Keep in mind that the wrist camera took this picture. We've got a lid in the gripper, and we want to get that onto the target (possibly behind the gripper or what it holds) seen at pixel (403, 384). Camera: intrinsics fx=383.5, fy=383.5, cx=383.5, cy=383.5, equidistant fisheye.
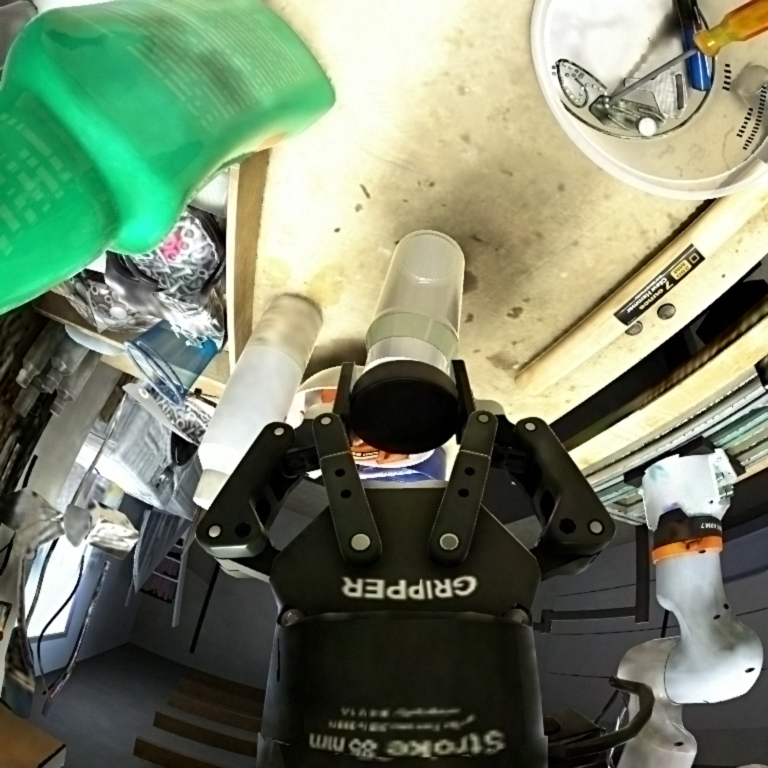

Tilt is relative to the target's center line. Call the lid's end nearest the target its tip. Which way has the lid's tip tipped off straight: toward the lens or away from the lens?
Away from the lens, by 14°.
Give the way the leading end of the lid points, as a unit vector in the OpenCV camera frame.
[0.06, -0.66, 0.75]
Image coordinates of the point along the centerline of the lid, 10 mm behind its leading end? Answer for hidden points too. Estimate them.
(404, 418)
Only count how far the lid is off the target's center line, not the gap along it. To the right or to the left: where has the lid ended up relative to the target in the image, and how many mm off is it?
To the right, 2 mm
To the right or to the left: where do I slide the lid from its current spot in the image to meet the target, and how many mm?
To the left, 2 mm
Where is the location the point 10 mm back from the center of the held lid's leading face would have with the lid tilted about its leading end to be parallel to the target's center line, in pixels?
(401, 421)
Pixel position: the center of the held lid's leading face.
(405, 402)
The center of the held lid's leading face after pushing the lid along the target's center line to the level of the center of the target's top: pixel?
(408, 385)
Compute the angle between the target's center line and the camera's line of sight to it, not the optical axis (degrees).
55°
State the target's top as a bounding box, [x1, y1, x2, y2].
[362, 357, 446, 408]
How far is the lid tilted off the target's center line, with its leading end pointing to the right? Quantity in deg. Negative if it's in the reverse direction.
-7
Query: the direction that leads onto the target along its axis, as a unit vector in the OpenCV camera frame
[0.20, -0.80, 0.57]
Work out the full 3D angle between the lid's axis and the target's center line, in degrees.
15°
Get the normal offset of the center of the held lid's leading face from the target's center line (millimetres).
2 mm
